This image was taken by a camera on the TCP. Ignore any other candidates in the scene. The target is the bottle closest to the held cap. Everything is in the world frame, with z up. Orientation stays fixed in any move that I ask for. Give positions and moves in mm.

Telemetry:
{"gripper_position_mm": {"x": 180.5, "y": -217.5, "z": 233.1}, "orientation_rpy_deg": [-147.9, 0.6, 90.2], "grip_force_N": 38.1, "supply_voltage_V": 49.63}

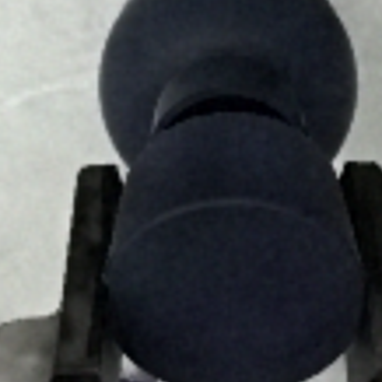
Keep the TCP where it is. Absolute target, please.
{"x": 180.5, "y": -217.5, "z": 233.1}
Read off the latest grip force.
38.1 N
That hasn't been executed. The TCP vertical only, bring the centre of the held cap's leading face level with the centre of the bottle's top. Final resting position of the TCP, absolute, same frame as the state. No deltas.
{"x": 180.5, "y": -217.5, "z": 215.2}
